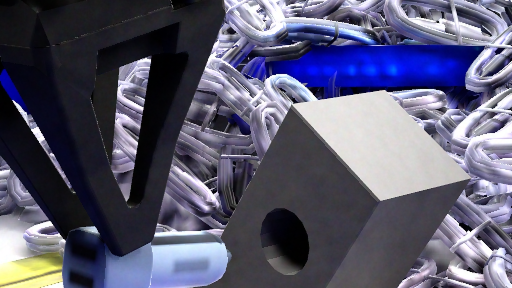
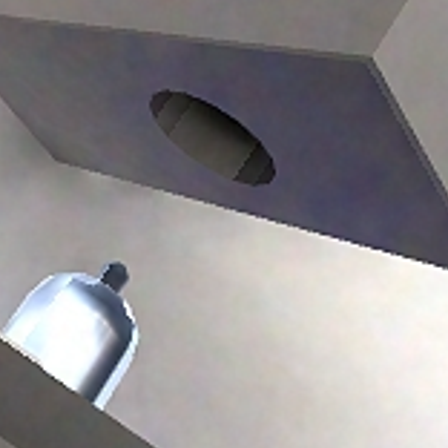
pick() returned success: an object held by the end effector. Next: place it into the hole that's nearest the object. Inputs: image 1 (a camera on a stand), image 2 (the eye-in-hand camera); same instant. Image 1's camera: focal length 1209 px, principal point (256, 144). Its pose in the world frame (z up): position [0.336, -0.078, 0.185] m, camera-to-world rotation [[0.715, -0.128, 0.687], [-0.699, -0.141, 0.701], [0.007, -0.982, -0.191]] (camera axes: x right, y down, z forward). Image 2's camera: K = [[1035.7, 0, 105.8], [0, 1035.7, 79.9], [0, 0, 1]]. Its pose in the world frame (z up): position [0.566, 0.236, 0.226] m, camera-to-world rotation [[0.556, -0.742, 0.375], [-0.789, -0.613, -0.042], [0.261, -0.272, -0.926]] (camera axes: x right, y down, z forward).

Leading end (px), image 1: (229, 256)
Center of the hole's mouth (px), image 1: (284, 241)
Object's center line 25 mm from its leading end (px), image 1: (173, 260)
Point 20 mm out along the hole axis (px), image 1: (243, 252)
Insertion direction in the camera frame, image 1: [0.72, -0.13, 0.69]
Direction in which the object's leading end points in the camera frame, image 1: [0.72, 0.01, 0.70]
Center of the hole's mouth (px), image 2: (211, 139)
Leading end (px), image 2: (121, 265)
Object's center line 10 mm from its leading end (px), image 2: (87, 317)
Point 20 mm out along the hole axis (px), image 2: (145, 236)
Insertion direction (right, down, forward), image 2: [0.56, -0.74, 0.37]
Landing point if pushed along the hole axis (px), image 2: (208, 137)
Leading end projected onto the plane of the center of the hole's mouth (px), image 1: (283, 241)
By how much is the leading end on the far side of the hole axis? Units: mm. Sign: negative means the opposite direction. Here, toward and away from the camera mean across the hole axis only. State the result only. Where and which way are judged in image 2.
+0.1
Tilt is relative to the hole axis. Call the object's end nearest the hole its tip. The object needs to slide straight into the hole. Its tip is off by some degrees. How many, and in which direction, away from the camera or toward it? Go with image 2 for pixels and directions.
8 degrees, away from the camera.
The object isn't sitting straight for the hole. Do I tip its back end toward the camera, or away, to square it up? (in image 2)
Away
